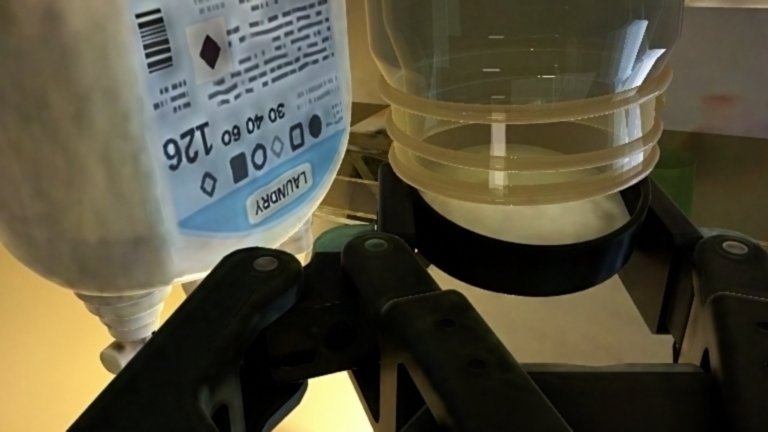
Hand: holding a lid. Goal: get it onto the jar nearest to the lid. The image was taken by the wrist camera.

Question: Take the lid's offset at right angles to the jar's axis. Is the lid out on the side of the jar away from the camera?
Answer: Yes
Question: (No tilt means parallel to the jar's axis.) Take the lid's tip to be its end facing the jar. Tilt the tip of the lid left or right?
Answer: Left
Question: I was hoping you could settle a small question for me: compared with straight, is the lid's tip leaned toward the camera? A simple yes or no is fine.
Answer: Yes
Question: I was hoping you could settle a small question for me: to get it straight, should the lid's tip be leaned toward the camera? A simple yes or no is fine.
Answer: No
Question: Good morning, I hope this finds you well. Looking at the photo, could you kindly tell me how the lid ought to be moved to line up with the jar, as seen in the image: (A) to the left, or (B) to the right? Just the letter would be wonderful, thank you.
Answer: A
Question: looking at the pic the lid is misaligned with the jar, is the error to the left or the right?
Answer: to the right
